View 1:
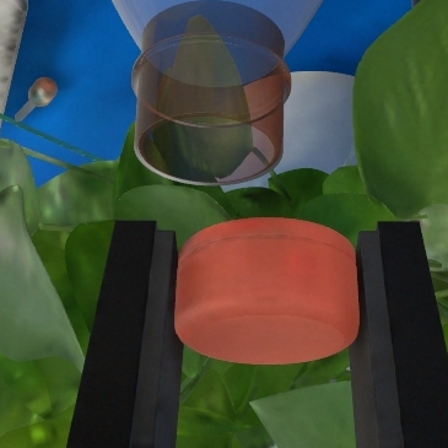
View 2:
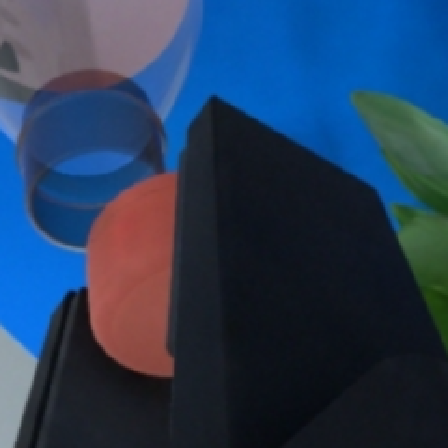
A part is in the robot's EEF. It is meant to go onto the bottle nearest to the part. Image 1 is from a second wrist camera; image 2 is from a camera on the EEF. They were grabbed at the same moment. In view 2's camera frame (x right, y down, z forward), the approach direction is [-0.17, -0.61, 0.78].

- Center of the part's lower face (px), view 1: (266, 254)
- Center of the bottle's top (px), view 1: (208, 151)
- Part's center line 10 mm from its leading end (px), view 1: (267, 311)
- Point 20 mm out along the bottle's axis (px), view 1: (203, 261)
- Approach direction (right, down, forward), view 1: [0.02, -0.87, 0.50]
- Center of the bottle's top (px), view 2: (99, 202)
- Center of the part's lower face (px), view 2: (182, 241)
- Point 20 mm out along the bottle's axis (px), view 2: (110, 293)
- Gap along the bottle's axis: 15.5 mm
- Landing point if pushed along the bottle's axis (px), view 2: (166, 175)
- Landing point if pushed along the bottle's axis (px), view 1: (267, 173)
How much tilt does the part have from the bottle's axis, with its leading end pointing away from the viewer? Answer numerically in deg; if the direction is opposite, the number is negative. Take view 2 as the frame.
+1
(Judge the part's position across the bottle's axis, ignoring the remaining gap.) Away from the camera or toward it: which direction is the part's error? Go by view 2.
Toward the camera.
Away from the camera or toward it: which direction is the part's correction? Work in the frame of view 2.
Away from the camera.
